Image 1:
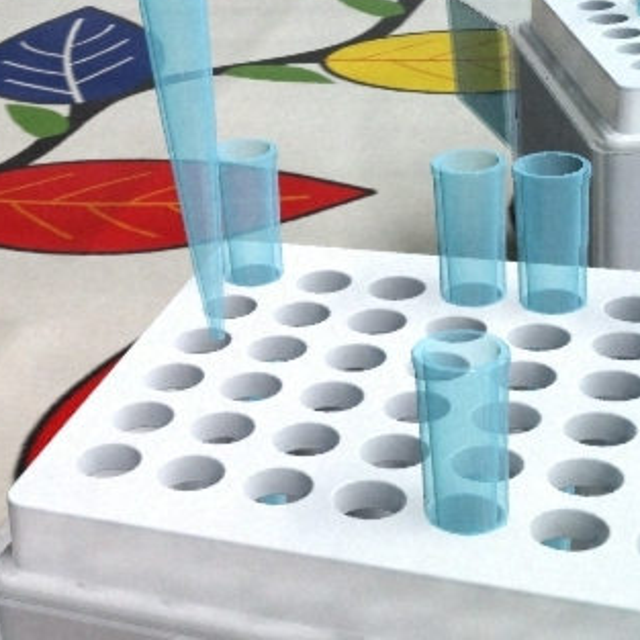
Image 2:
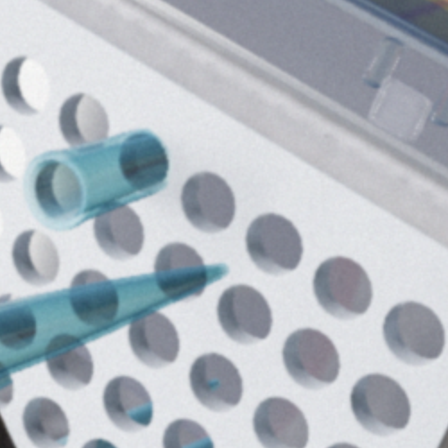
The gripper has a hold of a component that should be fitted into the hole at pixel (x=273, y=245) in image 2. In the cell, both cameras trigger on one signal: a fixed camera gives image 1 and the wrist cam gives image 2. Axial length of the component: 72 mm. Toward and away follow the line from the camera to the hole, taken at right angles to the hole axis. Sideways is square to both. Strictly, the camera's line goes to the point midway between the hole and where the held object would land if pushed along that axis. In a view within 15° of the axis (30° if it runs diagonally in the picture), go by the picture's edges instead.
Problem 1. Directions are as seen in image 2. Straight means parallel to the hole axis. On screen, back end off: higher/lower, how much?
Higher, 3°
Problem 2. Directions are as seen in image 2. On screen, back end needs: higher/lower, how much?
Lower, 3°
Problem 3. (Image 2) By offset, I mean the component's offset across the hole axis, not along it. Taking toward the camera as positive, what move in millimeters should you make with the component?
-6 mm
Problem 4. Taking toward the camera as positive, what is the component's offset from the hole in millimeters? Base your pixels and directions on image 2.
6 mm
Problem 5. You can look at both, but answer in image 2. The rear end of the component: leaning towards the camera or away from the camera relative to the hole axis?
Towards
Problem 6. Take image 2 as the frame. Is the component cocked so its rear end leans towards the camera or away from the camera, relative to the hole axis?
Towards
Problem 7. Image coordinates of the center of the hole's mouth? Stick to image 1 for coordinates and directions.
[277, 484]
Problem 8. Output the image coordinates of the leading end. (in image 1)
[217, 336]
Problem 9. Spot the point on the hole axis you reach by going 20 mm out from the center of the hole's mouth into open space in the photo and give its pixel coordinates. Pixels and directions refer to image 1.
[265, 325]
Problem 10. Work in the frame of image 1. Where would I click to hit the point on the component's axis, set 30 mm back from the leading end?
[183, 78]
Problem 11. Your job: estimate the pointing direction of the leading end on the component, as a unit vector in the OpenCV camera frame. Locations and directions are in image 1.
[0.17, 0.89, 0.42]
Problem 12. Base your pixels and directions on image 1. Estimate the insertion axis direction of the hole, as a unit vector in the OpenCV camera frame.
[0.12, 0.92, 0.36]
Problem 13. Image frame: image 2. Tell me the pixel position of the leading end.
[223, 269]
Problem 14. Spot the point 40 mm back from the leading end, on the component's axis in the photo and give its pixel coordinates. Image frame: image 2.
[19, 334]
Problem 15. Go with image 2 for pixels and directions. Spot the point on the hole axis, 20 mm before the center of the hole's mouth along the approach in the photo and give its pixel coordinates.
[186, 281]
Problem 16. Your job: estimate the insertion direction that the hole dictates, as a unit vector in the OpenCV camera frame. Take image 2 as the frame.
[0.59, -0.19, 0.79]
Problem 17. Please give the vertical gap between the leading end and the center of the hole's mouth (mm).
20 mm
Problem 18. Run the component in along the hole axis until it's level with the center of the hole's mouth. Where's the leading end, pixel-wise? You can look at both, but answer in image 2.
[311, 233]
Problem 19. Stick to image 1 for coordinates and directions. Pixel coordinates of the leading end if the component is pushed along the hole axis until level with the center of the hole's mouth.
[231, 498]
